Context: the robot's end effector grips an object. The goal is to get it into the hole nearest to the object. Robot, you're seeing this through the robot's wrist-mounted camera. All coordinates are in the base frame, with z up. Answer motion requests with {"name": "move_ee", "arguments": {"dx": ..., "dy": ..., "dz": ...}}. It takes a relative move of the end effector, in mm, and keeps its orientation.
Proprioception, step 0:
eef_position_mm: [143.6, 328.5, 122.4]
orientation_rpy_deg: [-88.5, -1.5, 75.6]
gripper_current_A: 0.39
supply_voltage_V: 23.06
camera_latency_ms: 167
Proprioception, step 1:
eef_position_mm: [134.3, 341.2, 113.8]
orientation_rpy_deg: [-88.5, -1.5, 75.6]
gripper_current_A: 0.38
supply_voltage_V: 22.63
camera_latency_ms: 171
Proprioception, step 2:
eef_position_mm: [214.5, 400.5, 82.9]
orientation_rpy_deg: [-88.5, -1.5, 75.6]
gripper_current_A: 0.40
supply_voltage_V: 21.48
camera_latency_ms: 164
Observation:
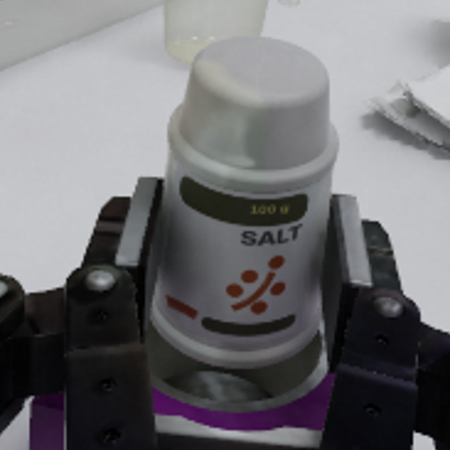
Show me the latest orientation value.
[-88.5, -1.5, 75.6]
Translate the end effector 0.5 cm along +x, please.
{"name": "move_ee", "arguments": {"dx": 5.0, "dy": 0.0, "dz": 0.0}}
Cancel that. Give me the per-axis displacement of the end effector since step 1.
[80.2, 59.3, -30.9]
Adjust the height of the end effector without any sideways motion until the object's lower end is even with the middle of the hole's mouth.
{"name": "move_ee", "arguments": {"dx": 0.0, "dy": 0.0, "dz": -9.3}}
